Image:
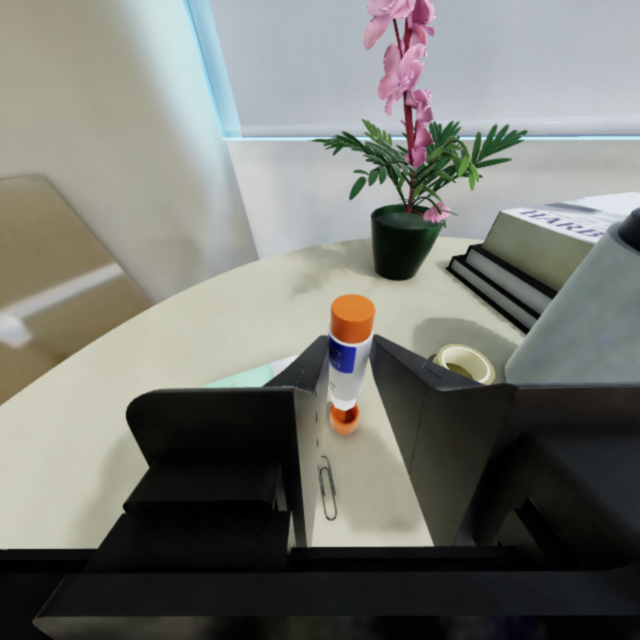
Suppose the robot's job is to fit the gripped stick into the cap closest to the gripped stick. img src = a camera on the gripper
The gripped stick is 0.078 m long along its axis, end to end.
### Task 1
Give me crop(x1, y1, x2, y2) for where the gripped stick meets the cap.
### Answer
crop(290, 340, 400, 450)
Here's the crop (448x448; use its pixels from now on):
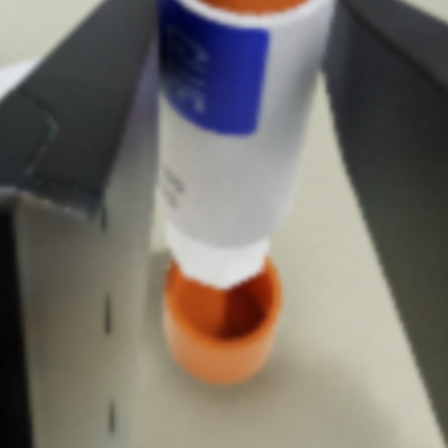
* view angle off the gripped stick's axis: 27°
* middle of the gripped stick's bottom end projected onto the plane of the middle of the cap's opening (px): [212, 301]
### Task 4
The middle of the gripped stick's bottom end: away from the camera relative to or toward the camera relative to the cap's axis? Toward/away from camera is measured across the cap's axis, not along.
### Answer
toward
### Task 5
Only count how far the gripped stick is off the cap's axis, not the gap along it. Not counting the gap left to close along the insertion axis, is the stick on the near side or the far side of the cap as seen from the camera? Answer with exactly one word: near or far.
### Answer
near
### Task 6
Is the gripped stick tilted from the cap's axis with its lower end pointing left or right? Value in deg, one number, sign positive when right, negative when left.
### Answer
-1
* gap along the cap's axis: 25 mm
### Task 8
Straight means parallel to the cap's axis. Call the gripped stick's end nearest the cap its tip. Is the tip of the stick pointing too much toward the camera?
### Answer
Yes
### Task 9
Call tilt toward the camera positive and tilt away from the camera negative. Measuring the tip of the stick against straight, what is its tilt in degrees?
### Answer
+2°
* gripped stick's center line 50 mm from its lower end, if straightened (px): [233, 49]
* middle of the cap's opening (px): [222, 289]
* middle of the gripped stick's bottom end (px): [218, 237]
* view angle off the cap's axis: 23°
